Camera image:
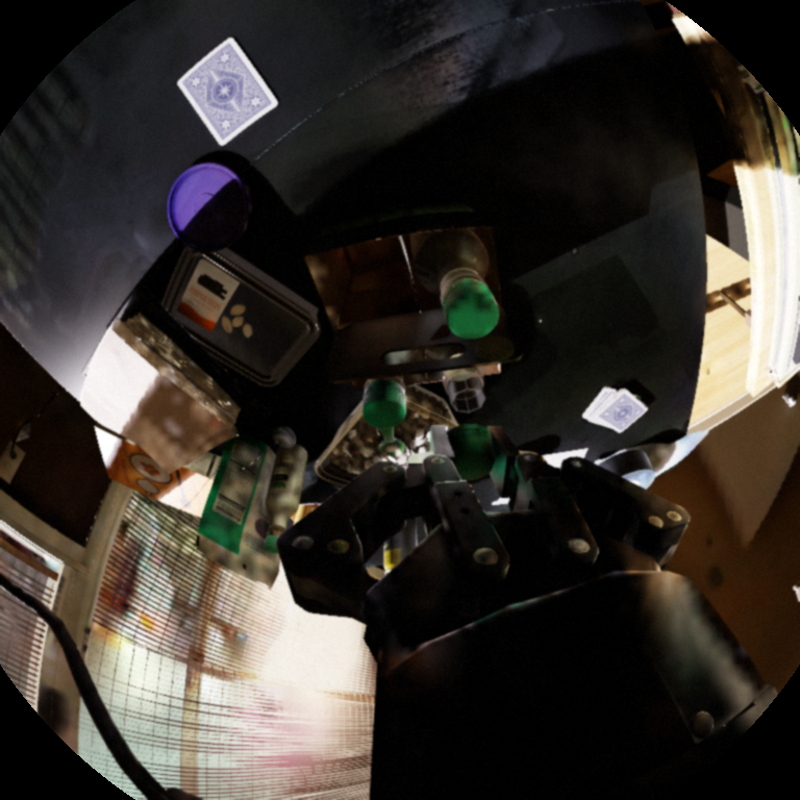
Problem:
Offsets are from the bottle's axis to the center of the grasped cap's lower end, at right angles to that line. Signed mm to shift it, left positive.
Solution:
-4.9 mm

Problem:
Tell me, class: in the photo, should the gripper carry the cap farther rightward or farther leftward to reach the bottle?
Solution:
It should carry it farther rightward.

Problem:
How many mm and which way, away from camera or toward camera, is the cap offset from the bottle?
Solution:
1.7 mm toward the camera.

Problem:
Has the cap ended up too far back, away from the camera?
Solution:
No
